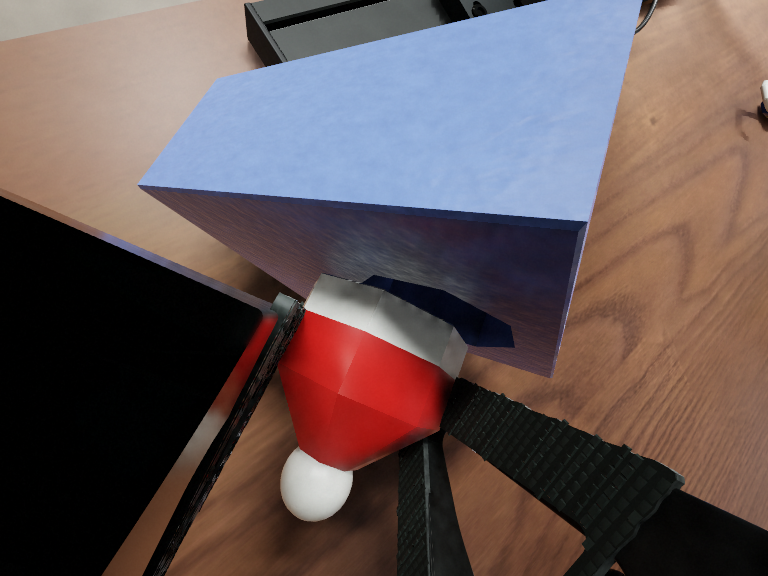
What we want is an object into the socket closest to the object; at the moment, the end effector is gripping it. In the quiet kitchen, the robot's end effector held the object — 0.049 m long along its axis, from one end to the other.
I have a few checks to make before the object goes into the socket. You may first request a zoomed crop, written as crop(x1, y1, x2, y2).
crop(200, 140, 630, 570)
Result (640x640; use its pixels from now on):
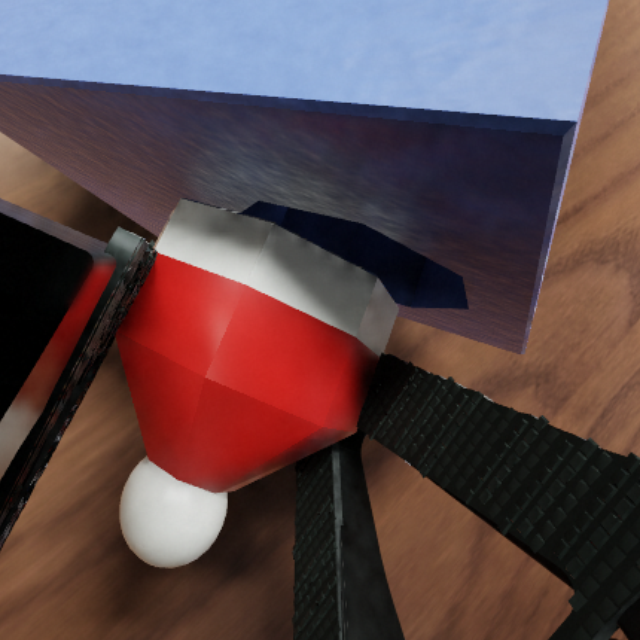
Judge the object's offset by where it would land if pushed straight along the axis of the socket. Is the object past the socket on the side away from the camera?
No
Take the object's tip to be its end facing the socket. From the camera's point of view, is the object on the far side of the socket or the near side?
The near side
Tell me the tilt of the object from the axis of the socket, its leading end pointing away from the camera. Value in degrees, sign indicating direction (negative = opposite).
-1.0
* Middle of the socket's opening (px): (345, 261)
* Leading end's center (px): (280, 258)
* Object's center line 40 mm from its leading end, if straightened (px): (180, 498)
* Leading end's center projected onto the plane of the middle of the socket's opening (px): (289, 235)
